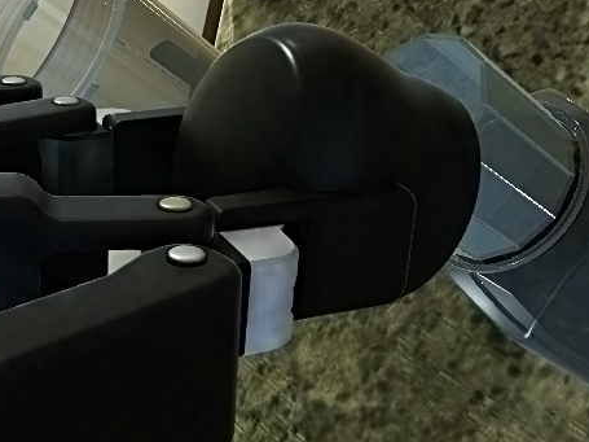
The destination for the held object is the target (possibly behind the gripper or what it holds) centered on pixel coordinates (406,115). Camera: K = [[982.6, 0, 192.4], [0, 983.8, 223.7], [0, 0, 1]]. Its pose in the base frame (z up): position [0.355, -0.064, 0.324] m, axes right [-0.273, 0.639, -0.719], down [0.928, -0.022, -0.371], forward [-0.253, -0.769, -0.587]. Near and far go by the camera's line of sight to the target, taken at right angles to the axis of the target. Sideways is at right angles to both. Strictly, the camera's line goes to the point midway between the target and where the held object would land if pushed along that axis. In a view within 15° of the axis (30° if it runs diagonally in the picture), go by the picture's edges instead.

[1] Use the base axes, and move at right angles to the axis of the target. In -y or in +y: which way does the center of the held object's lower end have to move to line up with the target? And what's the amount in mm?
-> 6.7 mm -y
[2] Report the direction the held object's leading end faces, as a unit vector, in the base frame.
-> [-0.14, 0.10, -0.99]
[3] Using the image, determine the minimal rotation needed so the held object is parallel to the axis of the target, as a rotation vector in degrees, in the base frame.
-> [-6, -8, 0]
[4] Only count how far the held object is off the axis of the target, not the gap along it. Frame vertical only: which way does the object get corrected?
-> Toward the top
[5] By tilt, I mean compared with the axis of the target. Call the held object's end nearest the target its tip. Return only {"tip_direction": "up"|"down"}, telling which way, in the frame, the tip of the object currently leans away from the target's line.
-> {"tip_direction": "up"}
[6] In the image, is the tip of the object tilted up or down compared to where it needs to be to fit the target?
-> up
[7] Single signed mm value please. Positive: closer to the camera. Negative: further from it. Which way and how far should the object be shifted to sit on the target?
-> -16.8
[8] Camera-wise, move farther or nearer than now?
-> Farther
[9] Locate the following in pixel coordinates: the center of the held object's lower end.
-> [388, 191]
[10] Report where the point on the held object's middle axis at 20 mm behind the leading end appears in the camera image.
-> [315, 164]
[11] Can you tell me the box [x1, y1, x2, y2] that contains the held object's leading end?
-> [311, 83, 480, 303]
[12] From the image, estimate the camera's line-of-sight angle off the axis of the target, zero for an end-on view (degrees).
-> 47
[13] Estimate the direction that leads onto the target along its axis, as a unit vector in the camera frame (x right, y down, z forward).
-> [0.72, 0.37, 0.59]
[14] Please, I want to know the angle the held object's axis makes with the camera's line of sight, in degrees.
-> 47
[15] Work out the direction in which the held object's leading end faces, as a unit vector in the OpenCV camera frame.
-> [0.81, 0.24, 0.54]
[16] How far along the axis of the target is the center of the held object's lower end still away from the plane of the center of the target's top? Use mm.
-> 7.2 mm
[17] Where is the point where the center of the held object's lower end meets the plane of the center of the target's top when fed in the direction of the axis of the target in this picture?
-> [409, 204]
